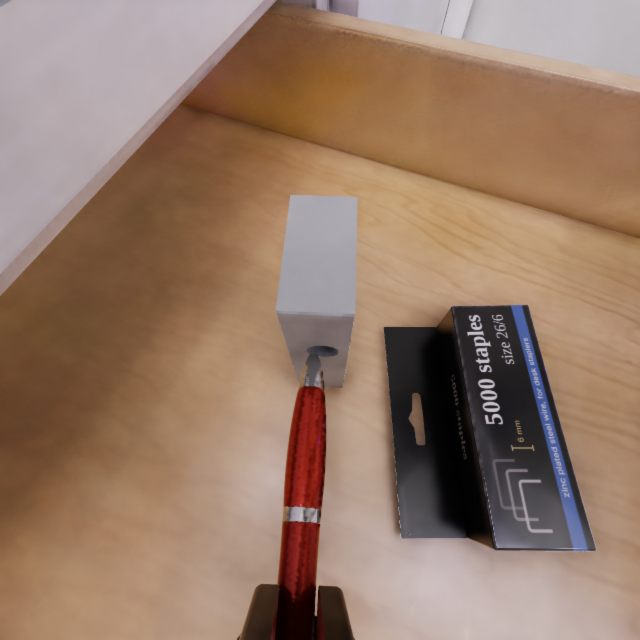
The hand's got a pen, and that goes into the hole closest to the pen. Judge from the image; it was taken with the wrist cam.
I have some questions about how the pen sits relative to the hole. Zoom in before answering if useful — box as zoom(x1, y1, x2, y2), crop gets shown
zoom(230, 290, 410, 470)
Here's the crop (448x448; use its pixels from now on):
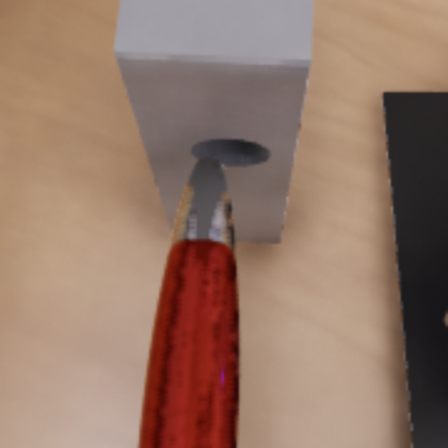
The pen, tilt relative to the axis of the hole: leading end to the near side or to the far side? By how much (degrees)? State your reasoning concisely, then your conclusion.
If it were straight, the pen would be seen about 72° from end-on
It's seen about 63° from end-on
Its tail end leans 72 - 63 = 9° to the near side, so its leading end points to the far side
So: Far side, 9°
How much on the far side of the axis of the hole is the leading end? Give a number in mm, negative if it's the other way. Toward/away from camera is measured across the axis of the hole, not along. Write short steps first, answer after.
Leading end at [209, 161], hole at [230, 153]
Gap along the axis ≈ 2.7 mm
Pushed straight in, it lands at [210, 144]
Its miss has a component of 7.0 px to the near side
Scale that way ≈ 2.07 px/mm
Offset = 7.0 / 2.07 = 3.4 mm
So: -3.4
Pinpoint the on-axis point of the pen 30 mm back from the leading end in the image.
[194, 355]
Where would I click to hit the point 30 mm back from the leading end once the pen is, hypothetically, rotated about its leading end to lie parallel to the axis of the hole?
[194, 361]
